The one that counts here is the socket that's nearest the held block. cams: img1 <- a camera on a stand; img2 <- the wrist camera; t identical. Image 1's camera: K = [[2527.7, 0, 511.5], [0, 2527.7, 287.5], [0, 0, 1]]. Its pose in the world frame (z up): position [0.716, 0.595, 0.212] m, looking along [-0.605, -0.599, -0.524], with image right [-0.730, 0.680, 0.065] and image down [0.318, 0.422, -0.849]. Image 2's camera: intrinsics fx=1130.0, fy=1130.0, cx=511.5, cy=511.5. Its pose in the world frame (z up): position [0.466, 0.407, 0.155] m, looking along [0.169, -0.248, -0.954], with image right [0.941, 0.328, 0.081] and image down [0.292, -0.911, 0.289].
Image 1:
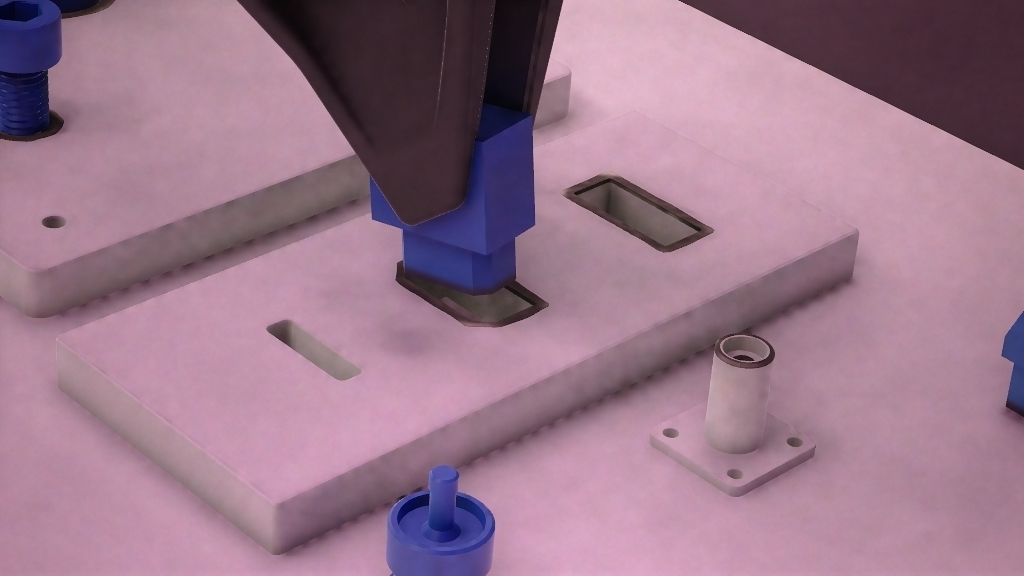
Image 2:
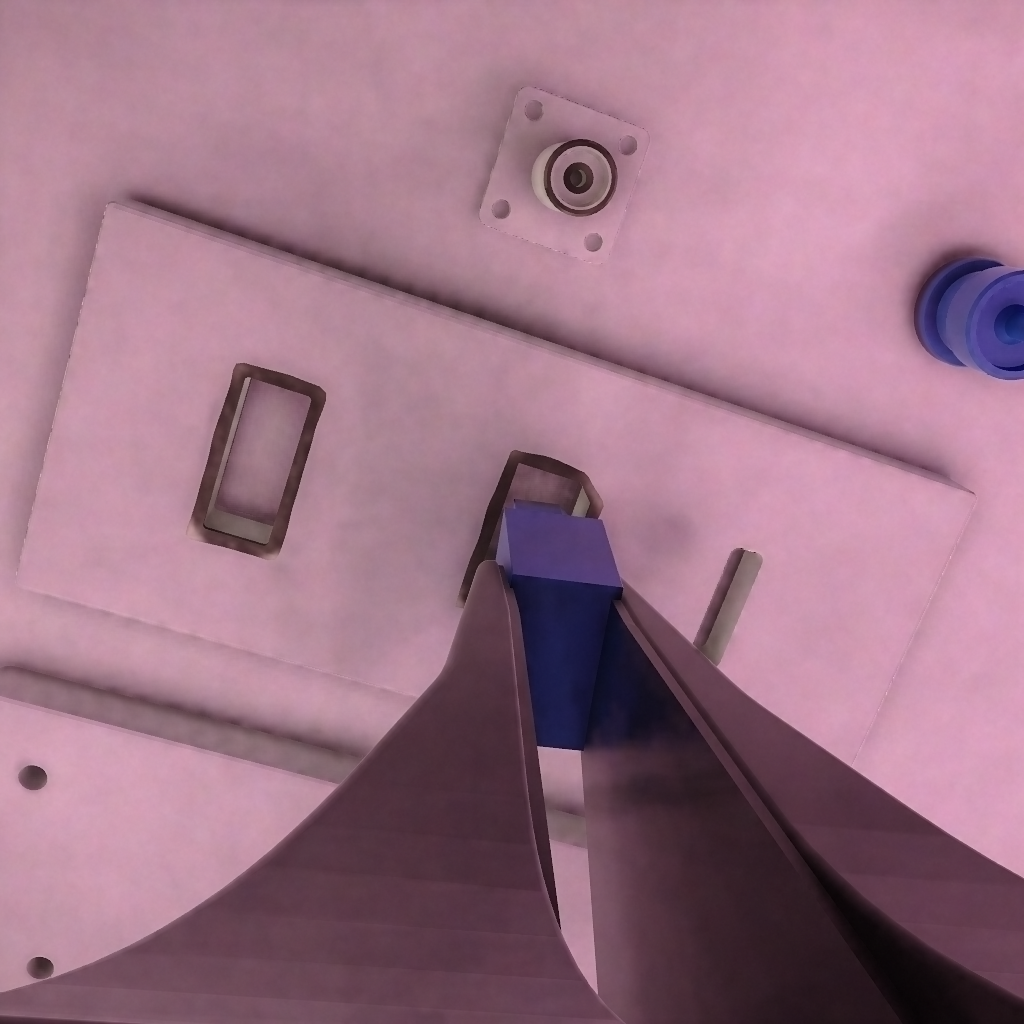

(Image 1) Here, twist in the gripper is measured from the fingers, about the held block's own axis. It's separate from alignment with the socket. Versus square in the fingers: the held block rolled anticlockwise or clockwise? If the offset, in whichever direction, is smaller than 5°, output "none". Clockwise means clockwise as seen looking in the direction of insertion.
none
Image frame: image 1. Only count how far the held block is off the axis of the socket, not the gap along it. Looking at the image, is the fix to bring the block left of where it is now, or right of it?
The fix is to bring it right.
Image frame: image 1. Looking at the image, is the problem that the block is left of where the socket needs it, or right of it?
It's left of it.
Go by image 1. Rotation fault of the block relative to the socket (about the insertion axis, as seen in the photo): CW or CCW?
CCW
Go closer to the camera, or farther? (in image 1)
Closer.
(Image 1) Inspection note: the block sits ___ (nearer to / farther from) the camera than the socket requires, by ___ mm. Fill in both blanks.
Farther from, 1 mm
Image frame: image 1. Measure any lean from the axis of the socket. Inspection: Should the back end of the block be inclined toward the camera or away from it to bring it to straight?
The back end should be inclined 4° toward the camera.
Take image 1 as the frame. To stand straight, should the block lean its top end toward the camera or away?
toward
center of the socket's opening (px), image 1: [465, 287]
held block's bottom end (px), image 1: [455, 274]
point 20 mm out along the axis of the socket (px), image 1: [473, 169]
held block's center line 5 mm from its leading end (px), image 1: [454, 244]
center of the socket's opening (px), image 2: [533, 543]
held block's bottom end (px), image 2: [534, 561]
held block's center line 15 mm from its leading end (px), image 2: [543, 616]
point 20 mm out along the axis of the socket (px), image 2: [550, 599]
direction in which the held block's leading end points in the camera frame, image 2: [-0.05, -0.40, 0.92]
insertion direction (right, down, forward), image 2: [-0.08, -0.29, 0.95]
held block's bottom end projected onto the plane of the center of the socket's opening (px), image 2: [532, 557]
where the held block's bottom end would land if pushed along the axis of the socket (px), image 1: [454, 283]
